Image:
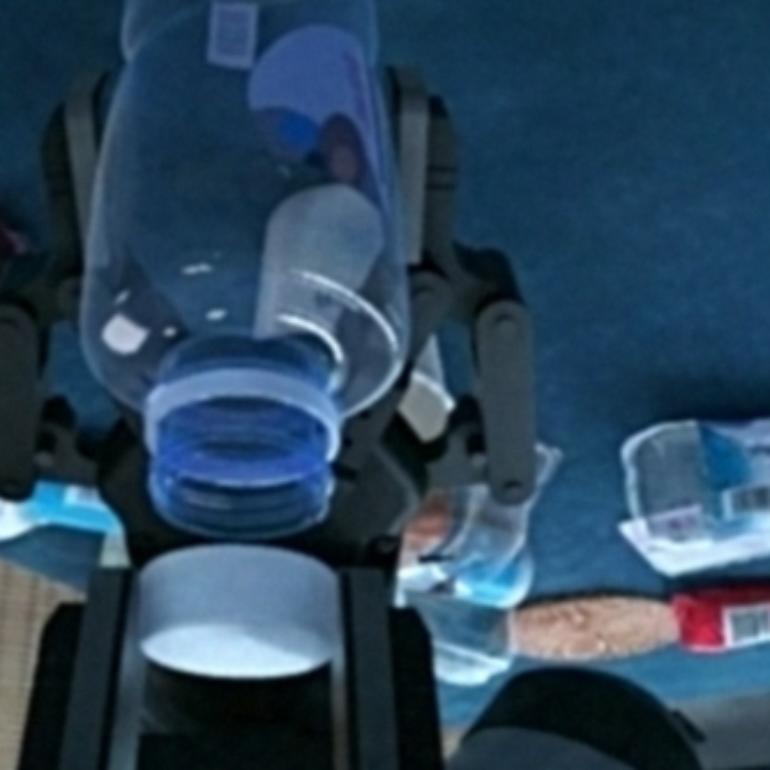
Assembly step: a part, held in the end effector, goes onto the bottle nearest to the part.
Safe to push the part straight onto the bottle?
Not yet. Shift the part 6.1 mm nearer to the camera. Then push it straight on.

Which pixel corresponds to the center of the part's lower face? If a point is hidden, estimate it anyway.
(239, 581)

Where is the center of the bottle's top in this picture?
(240, 505)

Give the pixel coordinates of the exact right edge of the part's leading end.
(338, 585)

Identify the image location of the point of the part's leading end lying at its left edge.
(140, 578)

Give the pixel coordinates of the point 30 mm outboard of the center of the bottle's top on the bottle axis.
(234, 689)

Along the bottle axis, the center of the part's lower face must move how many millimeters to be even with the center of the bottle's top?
10.6 mm

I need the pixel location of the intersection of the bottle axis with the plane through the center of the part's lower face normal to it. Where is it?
(238, 567)

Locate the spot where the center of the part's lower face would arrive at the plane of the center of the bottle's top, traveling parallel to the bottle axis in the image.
(241, 520)
